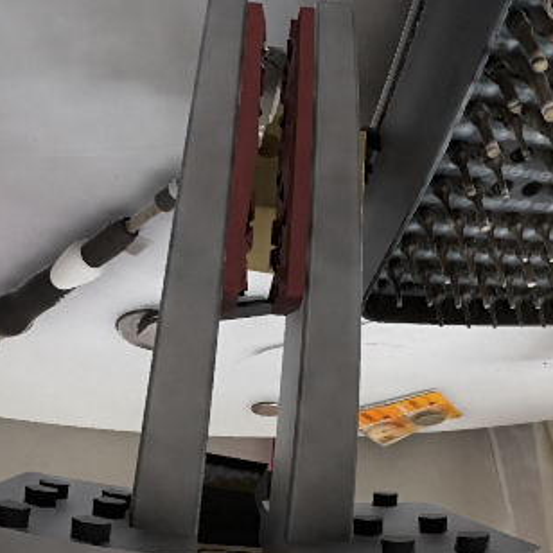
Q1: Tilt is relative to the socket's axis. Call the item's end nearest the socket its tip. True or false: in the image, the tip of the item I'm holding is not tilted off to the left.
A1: True
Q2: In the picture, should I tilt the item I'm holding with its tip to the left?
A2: Yes
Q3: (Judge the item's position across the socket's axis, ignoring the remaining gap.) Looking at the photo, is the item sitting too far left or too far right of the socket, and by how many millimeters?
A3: Too far left, 2.4 mm
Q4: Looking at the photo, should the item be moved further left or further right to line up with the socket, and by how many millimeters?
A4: Further right, 2.4 mm
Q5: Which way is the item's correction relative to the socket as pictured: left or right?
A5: Right
